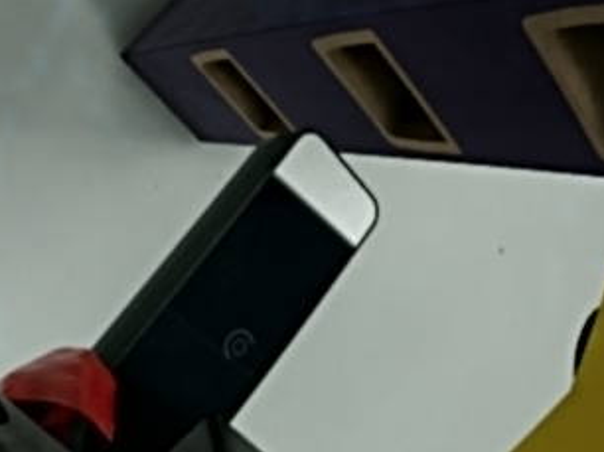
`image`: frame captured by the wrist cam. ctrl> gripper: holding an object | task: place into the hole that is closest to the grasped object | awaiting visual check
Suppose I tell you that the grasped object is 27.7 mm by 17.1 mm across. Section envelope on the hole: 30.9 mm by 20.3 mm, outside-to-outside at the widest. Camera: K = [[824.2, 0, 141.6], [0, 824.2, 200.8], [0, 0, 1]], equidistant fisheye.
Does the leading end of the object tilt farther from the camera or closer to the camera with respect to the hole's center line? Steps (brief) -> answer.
If it were straight, the object would be seen about 69° from end-on
It's seen about 64° from end-on
Its back end leans 69 - 64 = 5° closer to the camera, so its leading end points farther from the camera
=> farther
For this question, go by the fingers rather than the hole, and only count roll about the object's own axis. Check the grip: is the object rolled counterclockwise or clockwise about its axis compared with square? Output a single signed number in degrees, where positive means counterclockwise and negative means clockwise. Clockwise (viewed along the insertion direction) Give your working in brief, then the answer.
Across its leading end, its midline runs from [292, 126] to [359, 206]
Square in the fingers, that would run from [287, 128] to [365, 205]
So it's rolled about 10° clockwise
=> -10
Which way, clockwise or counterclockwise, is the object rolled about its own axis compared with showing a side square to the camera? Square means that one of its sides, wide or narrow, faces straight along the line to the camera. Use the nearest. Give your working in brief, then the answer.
Across its leading end, its midline runs from [292, 126] to [359, 206]
Square to the camera, that would run from [281, 133] to [371, 201]
So it's rolled about 26° clockwise
=> clockwise
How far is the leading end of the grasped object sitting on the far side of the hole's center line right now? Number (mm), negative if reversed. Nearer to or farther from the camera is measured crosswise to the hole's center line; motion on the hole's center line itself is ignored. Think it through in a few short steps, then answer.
Leading end at [327, 167], hole at [384, 94]
Gap along the axis ≈ 23.7 mm
Pushed straight in, it lands at [386, 91]
Its miss has a component of 4.1 px closer to the camera
Scale that way ≈ 1.98 px/mm
Offset = 4.1 / 1.98 = 2.1 mm
=> -2.1
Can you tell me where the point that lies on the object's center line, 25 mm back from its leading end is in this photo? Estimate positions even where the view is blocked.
[261, 254]
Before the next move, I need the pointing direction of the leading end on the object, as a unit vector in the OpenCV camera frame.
[0.62, -0.73, 0.28]
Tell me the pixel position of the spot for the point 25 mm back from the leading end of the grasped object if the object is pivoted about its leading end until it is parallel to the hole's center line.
[257, 255]
